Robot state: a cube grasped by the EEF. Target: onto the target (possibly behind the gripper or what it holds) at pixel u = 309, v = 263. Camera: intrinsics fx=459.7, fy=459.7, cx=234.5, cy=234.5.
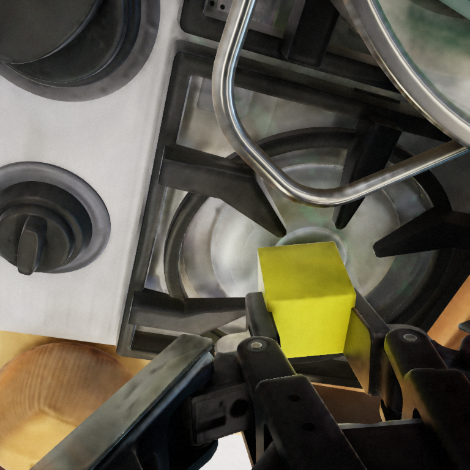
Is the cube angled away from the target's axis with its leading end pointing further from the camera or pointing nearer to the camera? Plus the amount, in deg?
nearer, 2 degrees

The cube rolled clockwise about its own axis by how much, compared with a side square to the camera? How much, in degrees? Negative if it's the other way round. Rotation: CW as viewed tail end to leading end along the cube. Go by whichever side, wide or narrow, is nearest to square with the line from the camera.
13

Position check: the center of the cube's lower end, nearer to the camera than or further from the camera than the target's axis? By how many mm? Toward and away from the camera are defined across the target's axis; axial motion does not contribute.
nearer, 2.1 mm

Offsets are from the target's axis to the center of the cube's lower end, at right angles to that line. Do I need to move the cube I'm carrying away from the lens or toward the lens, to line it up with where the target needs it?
I need to move it away from the lens.

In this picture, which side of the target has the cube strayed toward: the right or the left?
It has strayed toward the left.

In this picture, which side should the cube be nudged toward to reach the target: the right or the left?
It should be nudged toward the right.

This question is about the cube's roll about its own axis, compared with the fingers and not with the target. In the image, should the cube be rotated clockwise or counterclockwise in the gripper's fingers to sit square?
clockwise

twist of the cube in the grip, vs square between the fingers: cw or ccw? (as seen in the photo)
ccw

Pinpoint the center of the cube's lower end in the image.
[294, 273]

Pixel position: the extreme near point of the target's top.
[301, 235]

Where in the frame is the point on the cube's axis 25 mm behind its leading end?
[307, 320]

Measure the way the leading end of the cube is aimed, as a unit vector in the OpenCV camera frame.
[-0.07, -0.59, 0.80]

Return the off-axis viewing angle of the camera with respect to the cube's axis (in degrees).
43 degrees

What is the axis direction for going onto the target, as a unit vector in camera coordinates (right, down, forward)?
[-0.07, -0.57, 0.82]

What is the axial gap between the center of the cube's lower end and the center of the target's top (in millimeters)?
5.4 mm

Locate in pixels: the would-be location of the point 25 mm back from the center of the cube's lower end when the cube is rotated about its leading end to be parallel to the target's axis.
[307, 318]

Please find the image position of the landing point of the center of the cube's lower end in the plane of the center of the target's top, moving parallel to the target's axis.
[292, 264]

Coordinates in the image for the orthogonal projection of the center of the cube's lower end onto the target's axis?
[312, 272]
